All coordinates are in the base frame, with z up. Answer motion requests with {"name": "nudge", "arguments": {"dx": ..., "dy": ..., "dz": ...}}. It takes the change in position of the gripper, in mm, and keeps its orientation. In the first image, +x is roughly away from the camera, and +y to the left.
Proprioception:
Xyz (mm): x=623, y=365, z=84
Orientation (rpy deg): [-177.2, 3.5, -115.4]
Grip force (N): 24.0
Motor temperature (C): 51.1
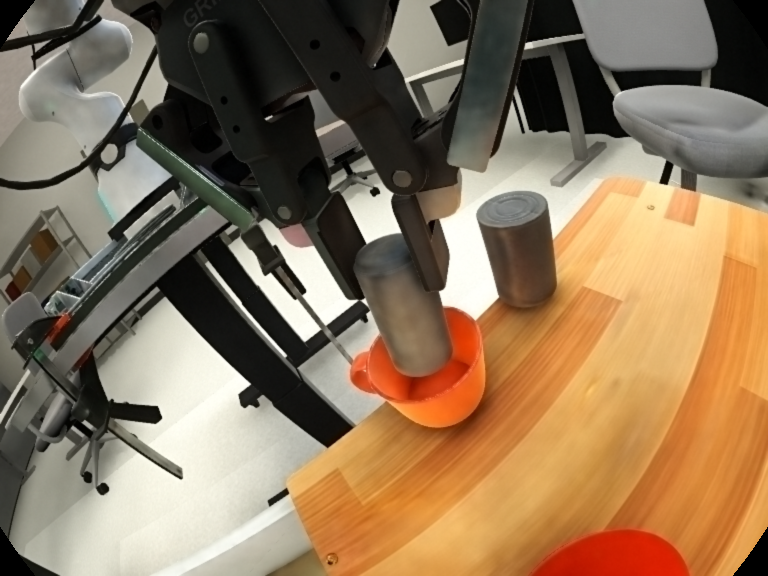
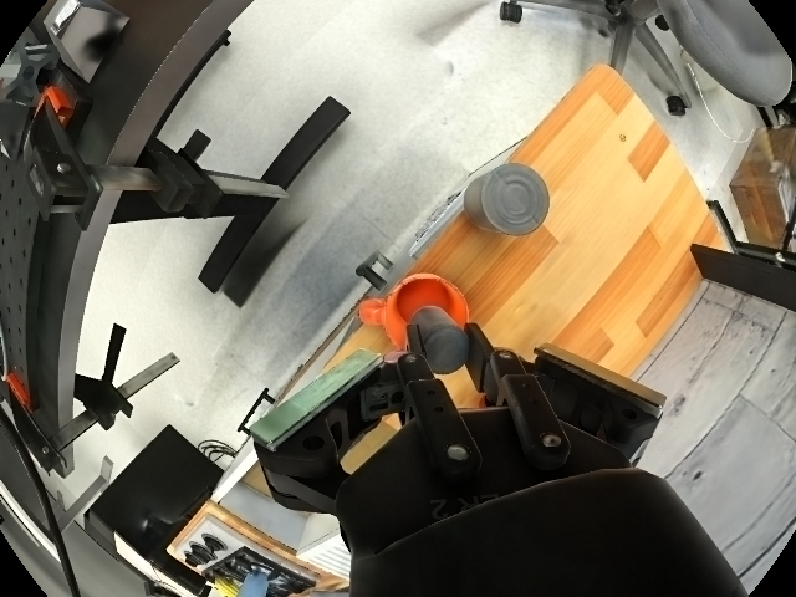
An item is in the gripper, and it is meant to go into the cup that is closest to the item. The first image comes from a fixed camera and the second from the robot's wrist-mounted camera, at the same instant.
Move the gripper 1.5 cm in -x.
{"name": "nudge", "arguments": {"dx": -15, "dy": 0, "dz": 0}}

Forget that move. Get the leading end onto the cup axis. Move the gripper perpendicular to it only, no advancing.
{"name": "nudge", "arguments": {"dx": 5, "dy": 0, "dz": 0}}
